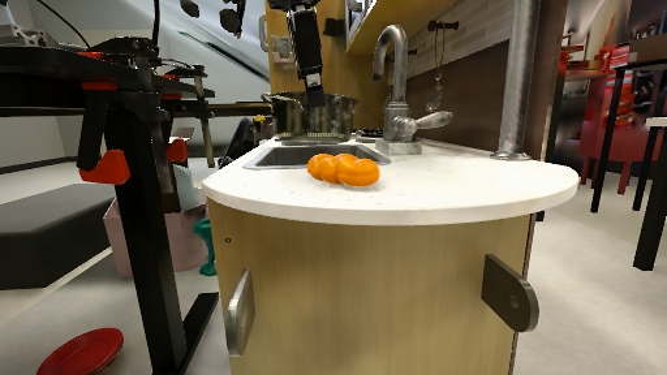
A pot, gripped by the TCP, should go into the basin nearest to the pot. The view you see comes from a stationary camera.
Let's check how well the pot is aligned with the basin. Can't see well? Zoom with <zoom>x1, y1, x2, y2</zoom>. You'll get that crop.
<zoom>190, 60, 490, 360</zoom>
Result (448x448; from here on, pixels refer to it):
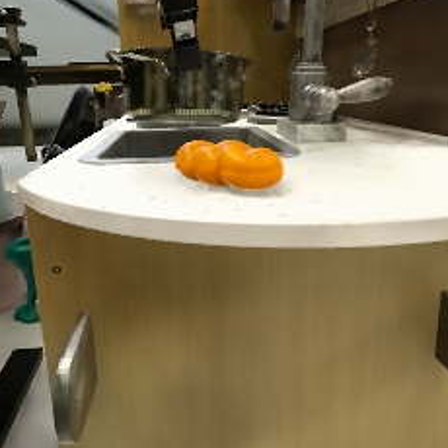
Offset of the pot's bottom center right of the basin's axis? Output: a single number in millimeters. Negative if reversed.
-6
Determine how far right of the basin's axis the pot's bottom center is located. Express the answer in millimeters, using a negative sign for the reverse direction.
-6
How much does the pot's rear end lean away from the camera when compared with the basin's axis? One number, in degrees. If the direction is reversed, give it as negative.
+6
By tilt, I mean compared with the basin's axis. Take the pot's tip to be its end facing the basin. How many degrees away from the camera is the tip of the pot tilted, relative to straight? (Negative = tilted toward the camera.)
-6°
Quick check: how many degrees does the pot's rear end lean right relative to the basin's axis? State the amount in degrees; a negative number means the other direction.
+4
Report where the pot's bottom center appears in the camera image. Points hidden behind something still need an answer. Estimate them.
(182, 122)
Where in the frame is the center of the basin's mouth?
(189, 139)
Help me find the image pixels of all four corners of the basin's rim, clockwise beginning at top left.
(92, 159), (126, 130), (247, 126), (288, 152)
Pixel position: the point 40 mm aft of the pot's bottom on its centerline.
(183, 82)
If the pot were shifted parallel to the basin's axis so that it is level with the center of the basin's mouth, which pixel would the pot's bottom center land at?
(183, 141)
